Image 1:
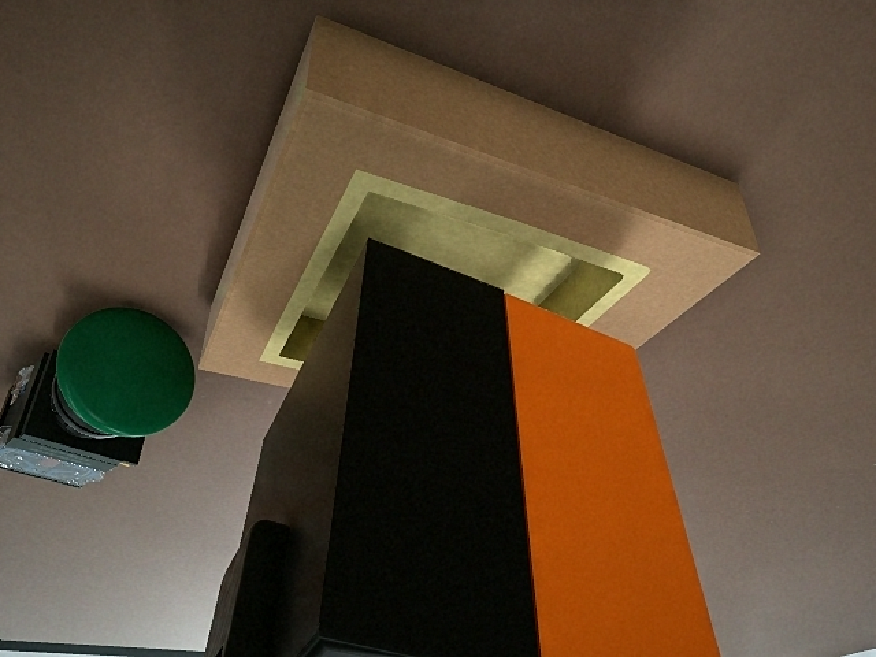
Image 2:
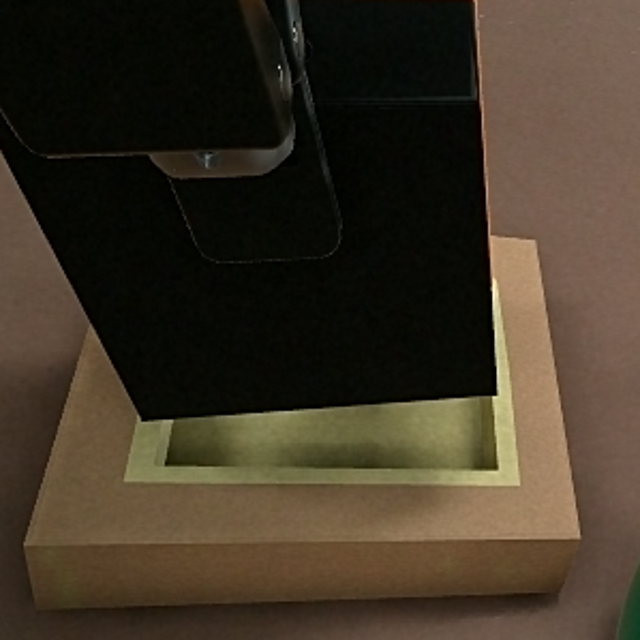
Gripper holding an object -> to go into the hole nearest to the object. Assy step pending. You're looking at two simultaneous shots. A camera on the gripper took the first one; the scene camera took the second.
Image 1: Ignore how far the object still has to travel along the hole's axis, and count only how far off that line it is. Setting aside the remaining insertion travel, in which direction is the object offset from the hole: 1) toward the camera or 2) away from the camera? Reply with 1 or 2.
1
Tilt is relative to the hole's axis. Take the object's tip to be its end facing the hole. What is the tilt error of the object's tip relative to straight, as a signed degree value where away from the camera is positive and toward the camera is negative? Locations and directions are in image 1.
+13°
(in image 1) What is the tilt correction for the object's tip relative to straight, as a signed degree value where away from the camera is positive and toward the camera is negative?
-13°
